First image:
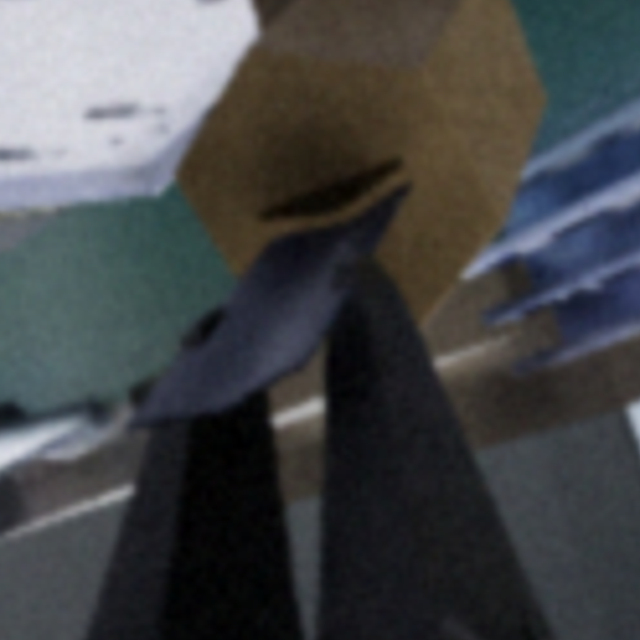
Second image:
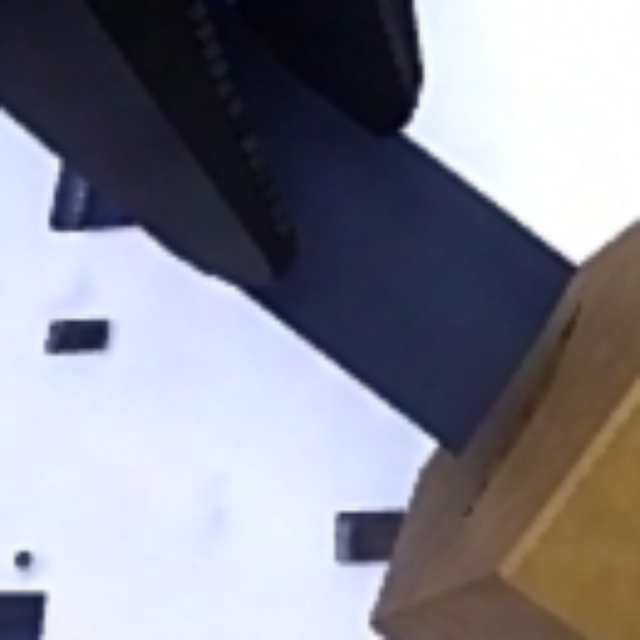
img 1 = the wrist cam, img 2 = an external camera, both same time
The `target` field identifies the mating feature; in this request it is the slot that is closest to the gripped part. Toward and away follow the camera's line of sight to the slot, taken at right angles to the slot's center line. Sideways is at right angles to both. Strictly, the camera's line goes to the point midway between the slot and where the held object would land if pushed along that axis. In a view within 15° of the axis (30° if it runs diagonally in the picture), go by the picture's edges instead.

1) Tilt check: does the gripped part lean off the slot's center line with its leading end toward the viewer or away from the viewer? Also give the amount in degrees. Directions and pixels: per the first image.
away, 6°
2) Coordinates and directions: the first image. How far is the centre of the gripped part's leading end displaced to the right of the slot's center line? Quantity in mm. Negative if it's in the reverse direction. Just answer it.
1.8
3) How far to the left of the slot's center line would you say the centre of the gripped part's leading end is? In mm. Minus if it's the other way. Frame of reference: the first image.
-1.8
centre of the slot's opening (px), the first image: [332, 199]
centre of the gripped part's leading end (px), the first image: [343, 216]
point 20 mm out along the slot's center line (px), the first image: [256, 320]
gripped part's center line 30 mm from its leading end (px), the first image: [225, 392]
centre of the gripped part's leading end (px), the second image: [527, 355]
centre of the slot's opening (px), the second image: [535, 398]
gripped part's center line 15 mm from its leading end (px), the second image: [320, 196]
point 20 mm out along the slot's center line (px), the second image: [257, 193]
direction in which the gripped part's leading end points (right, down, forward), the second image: [0.79, 0.61, -0.06]
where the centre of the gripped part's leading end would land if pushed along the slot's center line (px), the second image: [554, 375]
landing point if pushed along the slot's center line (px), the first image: [350, 206]
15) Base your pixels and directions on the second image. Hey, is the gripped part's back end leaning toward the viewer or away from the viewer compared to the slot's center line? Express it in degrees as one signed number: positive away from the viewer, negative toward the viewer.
6
